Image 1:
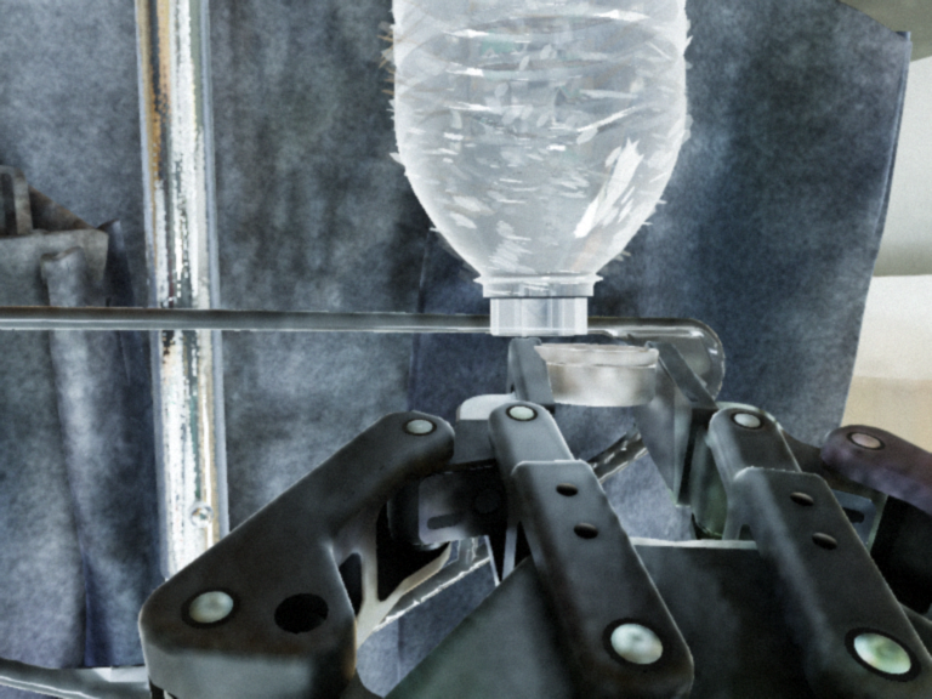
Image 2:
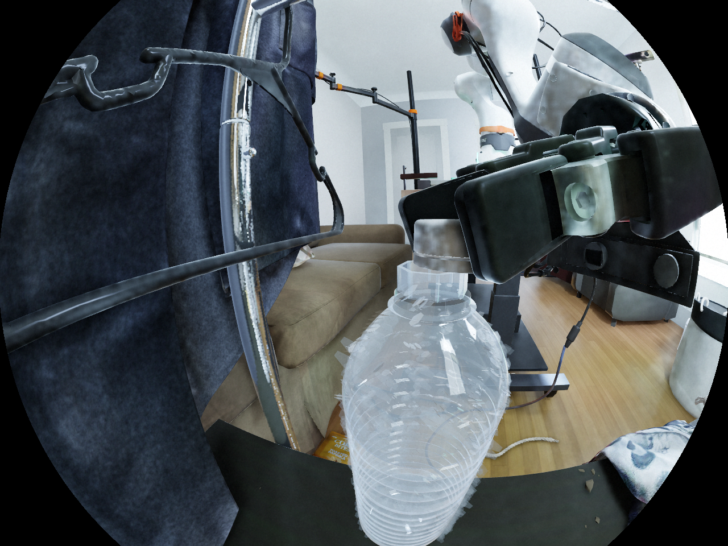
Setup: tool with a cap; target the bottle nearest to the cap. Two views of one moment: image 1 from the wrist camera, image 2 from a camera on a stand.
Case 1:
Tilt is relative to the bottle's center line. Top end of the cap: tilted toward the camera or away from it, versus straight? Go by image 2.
Away
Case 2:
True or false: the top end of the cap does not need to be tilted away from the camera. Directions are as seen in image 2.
True
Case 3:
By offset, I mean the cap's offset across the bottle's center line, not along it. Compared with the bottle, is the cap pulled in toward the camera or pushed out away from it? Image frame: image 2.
Pulled in
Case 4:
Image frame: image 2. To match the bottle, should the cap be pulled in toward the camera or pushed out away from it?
Pushed out
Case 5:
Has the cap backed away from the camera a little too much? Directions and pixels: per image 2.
No
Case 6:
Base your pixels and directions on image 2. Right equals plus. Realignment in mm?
-9.1 mm
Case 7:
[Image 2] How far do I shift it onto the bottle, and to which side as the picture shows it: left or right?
9.1 mm to the left
